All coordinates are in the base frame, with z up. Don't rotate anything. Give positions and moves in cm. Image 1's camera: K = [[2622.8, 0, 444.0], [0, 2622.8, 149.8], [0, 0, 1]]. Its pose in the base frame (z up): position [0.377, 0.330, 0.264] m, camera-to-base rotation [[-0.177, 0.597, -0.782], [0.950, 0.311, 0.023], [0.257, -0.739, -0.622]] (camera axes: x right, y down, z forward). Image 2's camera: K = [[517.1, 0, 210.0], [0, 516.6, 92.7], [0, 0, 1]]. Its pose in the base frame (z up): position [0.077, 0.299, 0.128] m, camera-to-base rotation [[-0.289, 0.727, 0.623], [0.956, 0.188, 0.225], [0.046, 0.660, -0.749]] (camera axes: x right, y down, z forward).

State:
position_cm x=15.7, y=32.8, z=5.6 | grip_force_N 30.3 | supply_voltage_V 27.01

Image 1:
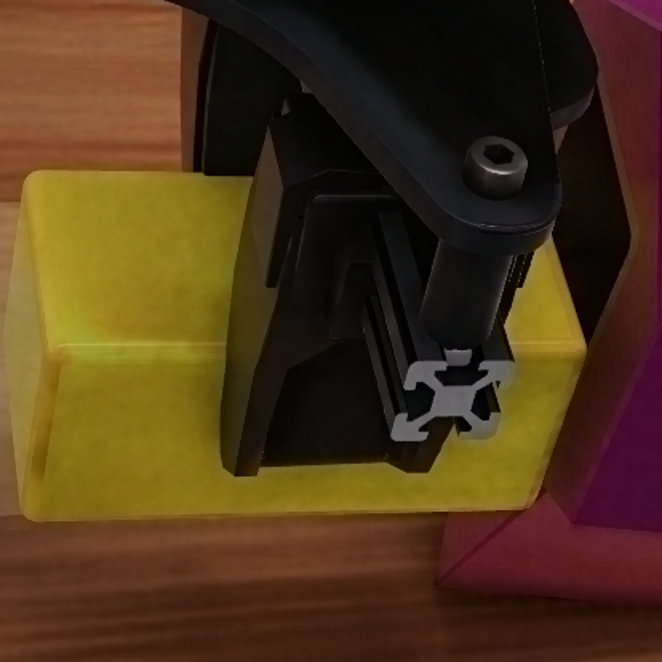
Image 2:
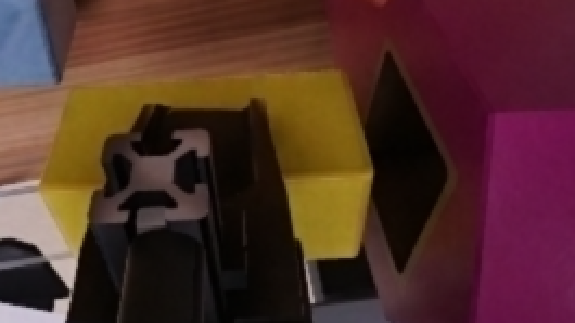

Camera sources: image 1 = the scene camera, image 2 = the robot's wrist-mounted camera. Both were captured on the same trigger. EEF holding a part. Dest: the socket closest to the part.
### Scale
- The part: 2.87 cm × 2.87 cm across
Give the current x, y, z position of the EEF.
x=15.7, y=32.8, z=5.6
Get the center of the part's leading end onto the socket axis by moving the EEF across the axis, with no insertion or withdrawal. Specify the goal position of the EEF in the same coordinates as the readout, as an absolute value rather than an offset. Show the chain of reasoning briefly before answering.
Now at x=15.7, y=32.8, z=5.6
Move by x=-0.9, y=-0.3, z=0.8
x: 15.7 - 0.9 = 14.8
y: 32.8 - 0.3 = 32.5
z: 5.6 + 0.8 = 6.4
So: x=14.8, y=32.5, z=6.4
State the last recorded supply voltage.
27.01 V
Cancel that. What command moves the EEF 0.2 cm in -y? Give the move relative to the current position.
x=0.0, y=-0.2, z=0.0
